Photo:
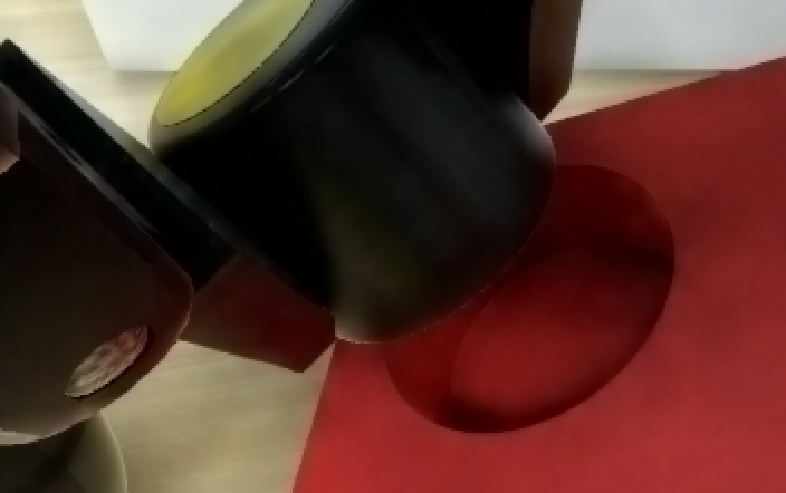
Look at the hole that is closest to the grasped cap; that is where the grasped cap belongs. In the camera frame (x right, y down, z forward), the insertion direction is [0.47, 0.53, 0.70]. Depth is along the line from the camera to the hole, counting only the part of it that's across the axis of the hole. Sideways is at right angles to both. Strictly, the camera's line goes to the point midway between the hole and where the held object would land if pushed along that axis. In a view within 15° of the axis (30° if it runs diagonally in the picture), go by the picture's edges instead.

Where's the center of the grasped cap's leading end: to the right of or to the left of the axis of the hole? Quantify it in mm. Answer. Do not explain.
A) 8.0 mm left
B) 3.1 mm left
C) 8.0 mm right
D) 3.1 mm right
B
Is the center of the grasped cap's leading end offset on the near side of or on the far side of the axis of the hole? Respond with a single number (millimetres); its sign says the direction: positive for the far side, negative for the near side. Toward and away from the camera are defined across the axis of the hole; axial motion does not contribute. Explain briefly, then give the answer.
Leading end at (428, 222), hole at (516, 286)
Gap along the axis ≈ 8.2 mm
Pushed straight in, it lands at (464, 265)
Its miss has a component of 49.7 px to the far side
Scale that way ≈ 6.05 px/mm
Offset = 49.7 / 6.05 = 8.2 mm
So: 8.2
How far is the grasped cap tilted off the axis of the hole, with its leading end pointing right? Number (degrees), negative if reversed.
2
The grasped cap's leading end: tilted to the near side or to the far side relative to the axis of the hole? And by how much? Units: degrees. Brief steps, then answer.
If it were straight, the grasped cap would be seen about 53° from end-on
It's seen about 59° from end-on
Its back end leans 59 - 53 = 6° to the far side, so its leading end points to the near side
So: 6 degrees to the near side
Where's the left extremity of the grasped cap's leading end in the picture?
(319, 317)
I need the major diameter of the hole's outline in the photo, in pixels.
322
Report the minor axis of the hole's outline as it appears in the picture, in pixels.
229
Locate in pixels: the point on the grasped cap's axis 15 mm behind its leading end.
(339, 123)
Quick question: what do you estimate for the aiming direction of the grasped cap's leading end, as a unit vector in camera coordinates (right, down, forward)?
[0.54, 0.57, 0.62]
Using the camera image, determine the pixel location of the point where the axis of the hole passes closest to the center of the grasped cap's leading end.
(481, 242)
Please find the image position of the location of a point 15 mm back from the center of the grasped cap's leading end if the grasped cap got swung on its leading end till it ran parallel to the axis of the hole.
(347, 126)
